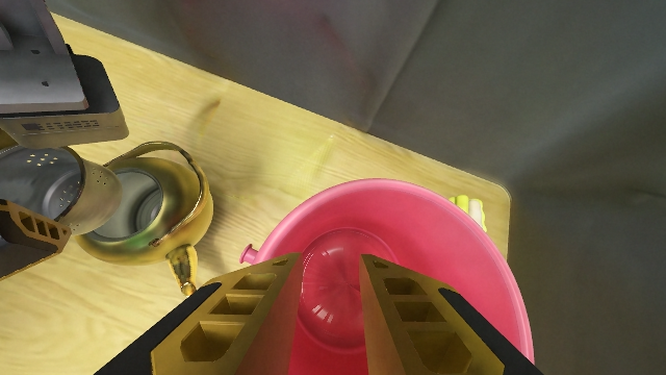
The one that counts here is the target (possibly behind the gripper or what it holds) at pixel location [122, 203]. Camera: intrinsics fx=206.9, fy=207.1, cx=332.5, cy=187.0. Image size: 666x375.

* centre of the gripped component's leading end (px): (85,199)
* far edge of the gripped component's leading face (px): (50,192)
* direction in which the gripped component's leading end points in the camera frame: [-0.12, 0.27, 0.96]
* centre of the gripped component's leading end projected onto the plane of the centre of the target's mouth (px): (115,206)

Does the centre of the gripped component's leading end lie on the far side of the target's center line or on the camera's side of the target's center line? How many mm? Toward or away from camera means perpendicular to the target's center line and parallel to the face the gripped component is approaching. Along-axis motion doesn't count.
4.5 mm to the far side

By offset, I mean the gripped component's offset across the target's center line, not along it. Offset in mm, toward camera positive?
-4.5 mm
